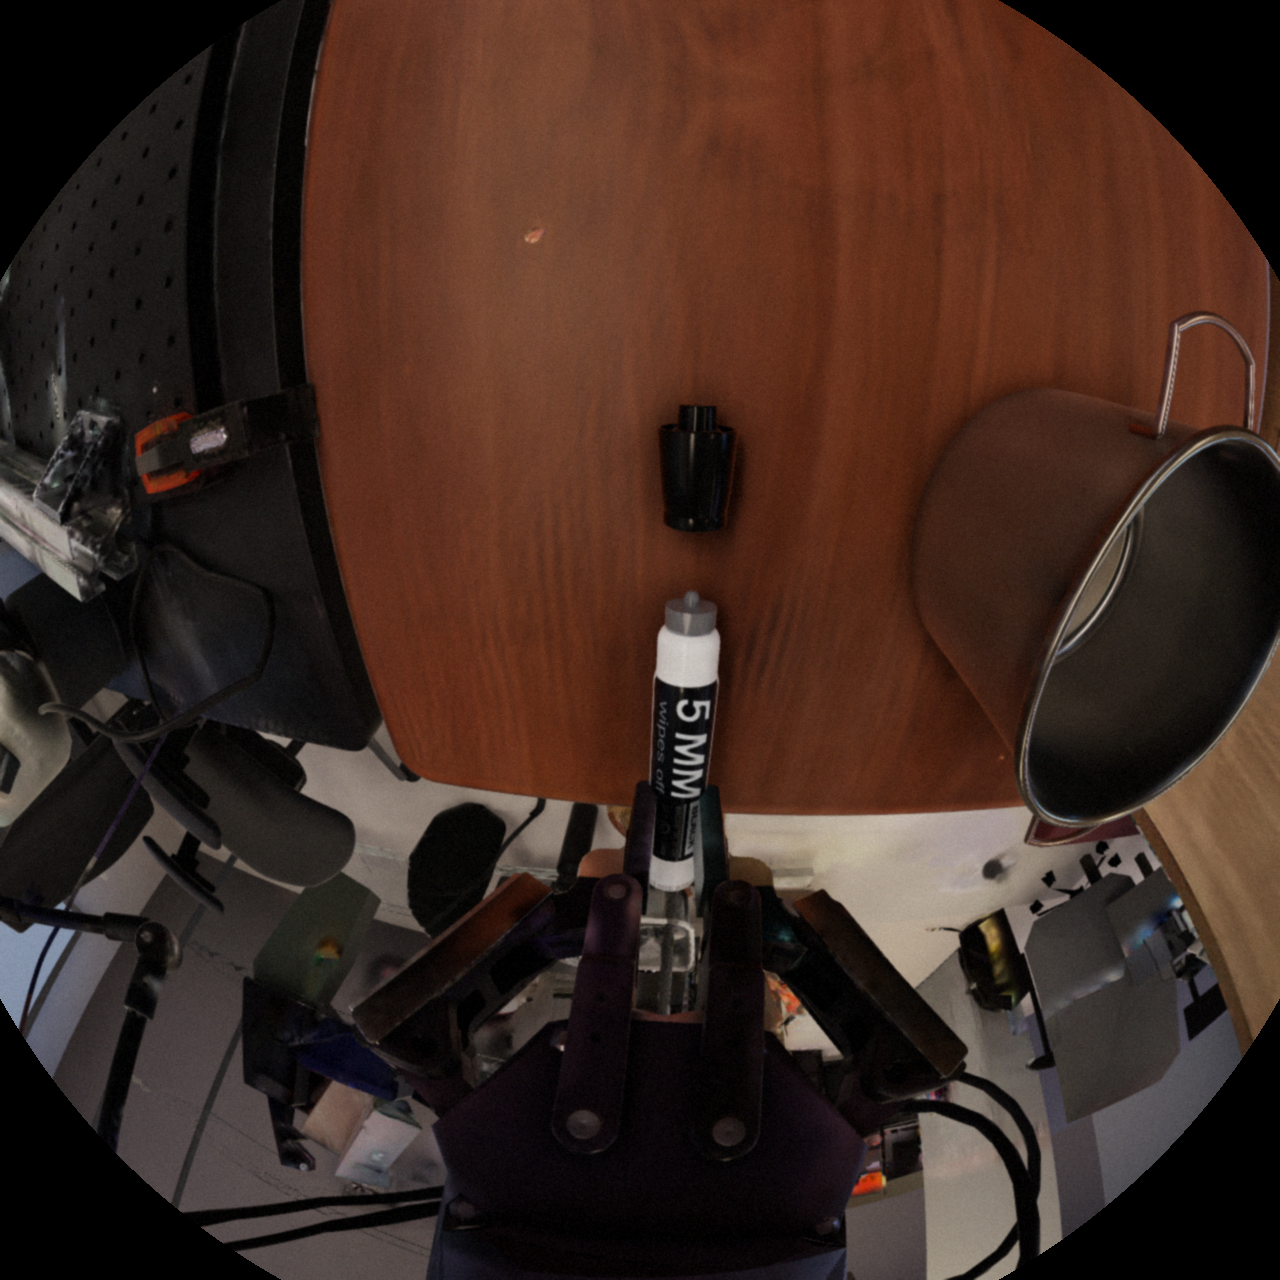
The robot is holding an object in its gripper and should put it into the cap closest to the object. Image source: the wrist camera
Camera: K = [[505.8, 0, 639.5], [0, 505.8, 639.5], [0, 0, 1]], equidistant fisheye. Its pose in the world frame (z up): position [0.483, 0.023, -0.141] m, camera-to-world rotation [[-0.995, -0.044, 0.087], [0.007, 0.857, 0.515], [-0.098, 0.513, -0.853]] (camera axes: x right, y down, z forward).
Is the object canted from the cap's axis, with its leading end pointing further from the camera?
yes

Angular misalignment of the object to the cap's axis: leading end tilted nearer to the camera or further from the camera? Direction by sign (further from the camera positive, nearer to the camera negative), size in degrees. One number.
9

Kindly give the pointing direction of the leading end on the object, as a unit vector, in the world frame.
[-0.02, -0.99, -0.15]

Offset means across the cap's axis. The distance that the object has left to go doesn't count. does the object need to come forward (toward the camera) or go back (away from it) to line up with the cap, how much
back, 2.2 mm

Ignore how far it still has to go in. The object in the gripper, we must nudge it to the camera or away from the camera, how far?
Away from the camera, 2.2 mm.

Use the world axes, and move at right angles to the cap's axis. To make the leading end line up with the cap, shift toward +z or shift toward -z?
-z

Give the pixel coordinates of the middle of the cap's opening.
(694, 522)

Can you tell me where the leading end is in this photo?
(692, 590)

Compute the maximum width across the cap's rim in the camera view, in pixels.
57

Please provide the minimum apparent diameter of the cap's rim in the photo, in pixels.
17

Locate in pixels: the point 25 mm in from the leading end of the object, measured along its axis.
(686, 679)

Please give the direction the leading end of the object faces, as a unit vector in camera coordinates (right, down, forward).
[0.02, -0.92, -0.38]

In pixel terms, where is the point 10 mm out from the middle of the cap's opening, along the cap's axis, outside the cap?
(693, 560)

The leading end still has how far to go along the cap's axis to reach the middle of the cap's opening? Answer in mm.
17.3 mm

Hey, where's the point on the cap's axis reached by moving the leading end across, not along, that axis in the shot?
(692, 587)

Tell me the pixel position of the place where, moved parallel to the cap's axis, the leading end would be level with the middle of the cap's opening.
(694, 525)
